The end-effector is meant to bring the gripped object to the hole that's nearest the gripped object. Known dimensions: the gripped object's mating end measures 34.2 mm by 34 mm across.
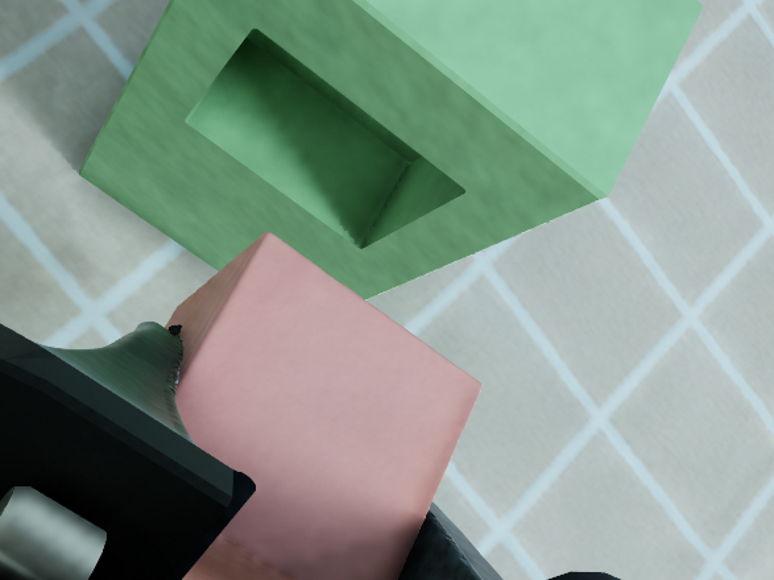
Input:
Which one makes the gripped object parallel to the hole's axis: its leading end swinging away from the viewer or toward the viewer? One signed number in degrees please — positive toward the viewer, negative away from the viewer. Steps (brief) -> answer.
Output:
Leading end at (321, 340)
30 mm back along its center line: (218, 532)
If it were straight, that would be at (210, 533)
The difference has a component of 3.3 px toward the viewer
At about 1.0 px/mm, that's 3.3 / 1.0 = 3.3 mm
Its rear end leans asin(3.3 / 30) = 6° that way, so its leading end points away from the viewer
=> 6
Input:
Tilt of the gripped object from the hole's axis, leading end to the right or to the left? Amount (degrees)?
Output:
left, 1°
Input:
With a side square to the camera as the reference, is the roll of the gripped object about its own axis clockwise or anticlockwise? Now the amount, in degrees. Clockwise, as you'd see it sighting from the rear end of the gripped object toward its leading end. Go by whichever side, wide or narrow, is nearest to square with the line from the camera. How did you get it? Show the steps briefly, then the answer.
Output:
Across its leading end, its midline runs from (218, 268) to (417, 407)
Square to the camera, that would run from (210, 281) to (430, 398)
So it's rolled about 16° clockwise
=> clockwise, 16°
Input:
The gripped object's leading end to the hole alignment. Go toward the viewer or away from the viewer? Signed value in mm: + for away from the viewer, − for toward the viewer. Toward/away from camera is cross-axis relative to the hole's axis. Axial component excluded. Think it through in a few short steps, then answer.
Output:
Leading end at (321, 340), hole at (314, 153)
Gap along the axis ≈ 25.8 mm
Pushed straight in, it lands at (405, 192)
Its miss has a component of 14.7 px toward the viewer
Scale that way ≈ 3.24 px/mm
Offset = 14.7 / 3.24 = 4.5 mm
=> 4.5
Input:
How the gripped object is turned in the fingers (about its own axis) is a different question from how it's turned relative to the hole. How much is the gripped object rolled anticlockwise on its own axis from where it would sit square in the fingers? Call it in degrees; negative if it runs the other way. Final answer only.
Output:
1
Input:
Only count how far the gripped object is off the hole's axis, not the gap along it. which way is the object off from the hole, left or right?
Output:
right
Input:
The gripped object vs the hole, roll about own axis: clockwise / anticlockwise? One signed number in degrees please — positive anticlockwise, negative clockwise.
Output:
-1
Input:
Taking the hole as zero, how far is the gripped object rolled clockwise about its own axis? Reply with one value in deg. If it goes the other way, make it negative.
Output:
1
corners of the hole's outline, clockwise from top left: (254, 26), (468, 191), (360, 249), (183, 121)
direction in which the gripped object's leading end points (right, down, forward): [0.43, -0.82, 0.39]
